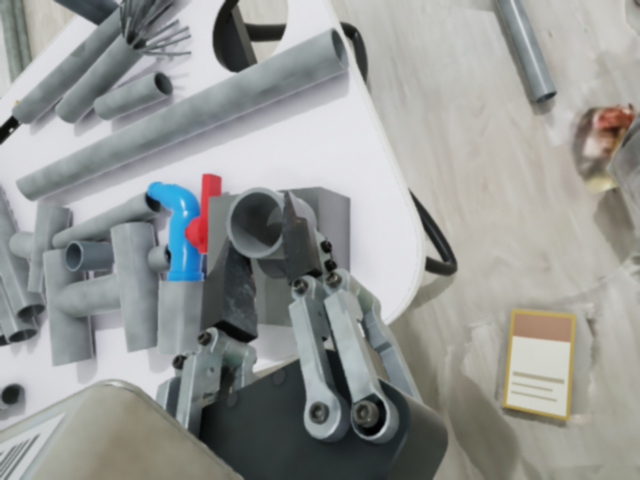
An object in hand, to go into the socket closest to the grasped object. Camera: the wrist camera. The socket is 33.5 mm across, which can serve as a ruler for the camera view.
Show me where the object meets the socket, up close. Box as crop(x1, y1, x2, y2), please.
crop(190, 160, 370, 340)
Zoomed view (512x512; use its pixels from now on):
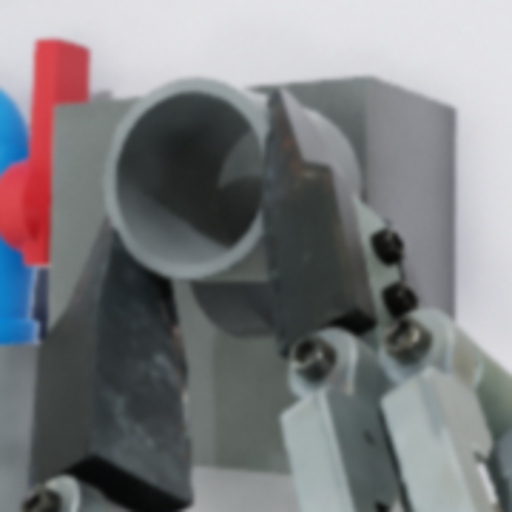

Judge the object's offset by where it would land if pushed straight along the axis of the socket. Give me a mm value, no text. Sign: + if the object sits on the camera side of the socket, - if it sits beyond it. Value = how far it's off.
13

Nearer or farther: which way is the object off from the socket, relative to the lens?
Nearer

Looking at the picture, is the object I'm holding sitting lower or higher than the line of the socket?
higher

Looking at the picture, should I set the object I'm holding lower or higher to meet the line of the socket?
lower

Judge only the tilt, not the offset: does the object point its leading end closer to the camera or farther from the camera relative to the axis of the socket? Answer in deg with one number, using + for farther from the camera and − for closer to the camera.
5

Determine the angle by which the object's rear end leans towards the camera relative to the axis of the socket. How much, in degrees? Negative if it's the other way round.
5

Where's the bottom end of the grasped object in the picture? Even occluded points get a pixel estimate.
(282, 193)

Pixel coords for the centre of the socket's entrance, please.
(253, 257)

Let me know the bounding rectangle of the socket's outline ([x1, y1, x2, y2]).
[186, 175, 325, 340]

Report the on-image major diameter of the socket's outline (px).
165 px

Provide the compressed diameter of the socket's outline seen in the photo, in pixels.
137 px

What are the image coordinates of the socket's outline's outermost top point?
(262, 175)

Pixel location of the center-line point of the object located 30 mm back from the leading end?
(198, 180)

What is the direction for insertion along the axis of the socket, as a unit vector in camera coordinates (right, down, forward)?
[0.46, 0.05, 0.89]

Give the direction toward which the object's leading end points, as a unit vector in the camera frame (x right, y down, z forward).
[0.39, 0.05, 0.92]

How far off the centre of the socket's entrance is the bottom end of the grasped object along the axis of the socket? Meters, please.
0.012 m

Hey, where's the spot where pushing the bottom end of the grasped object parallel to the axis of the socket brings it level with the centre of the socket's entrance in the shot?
(314, 198)

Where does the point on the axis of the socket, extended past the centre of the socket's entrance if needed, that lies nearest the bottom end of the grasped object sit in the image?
(219, 255)

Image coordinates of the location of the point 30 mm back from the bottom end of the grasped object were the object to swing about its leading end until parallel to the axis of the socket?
(185, 178)
